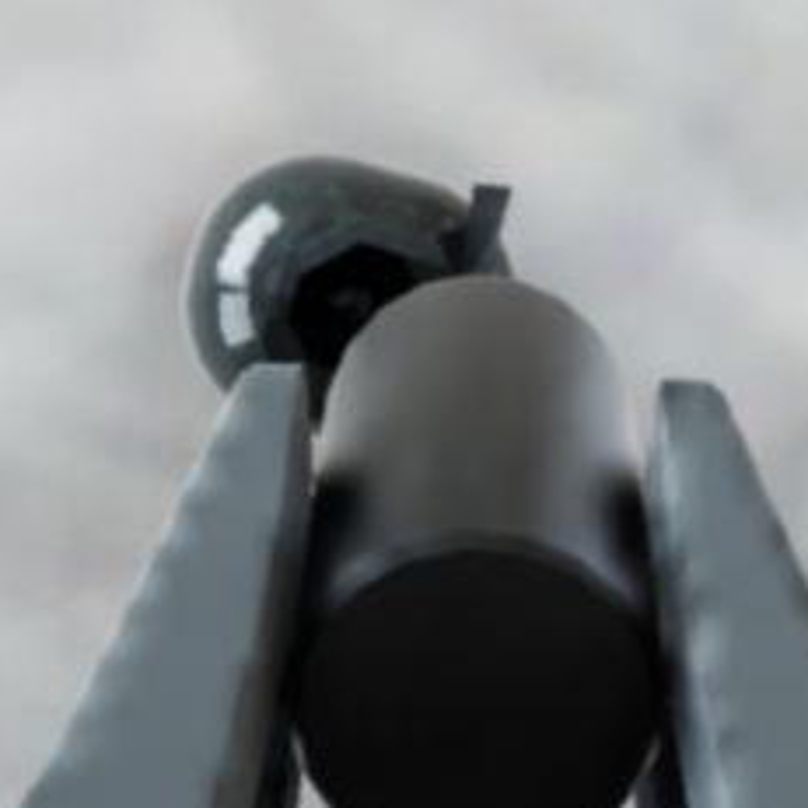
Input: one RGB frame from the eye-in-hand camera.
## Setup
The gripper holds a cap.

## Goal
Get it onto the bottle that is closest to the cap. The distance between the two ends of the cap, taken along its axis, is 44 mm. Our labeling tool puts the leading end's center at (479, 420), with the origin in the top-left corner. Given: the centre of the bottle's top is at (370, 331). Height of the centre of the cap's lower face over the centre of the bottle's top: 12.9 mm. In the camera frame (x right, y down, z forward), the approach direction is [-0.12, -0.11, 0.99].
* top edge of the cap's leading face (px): (478, 272)
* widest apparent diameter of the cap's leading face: 301 px
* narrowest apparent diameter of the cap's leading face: 283 px
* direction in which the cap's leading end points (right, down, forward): [-0.03, -0.34, 0.94]
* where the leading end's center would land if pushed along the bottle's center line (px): (465, 404)
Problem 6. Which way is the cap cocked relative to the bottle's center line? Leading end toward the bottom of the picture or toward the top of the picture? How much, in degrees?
up, 14 degrees
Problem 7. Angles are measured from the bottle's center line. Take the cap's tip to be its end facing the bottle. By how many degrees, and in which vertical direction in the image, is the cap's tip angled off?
14° up
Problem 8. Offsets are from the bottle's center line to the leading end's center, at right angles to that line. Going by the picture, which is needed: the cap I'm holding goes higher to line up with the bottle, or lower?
higher
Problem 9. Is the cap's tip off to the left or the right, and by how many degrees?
The right, 5°
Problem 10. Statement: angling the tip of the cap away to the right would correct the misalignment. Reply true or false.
false
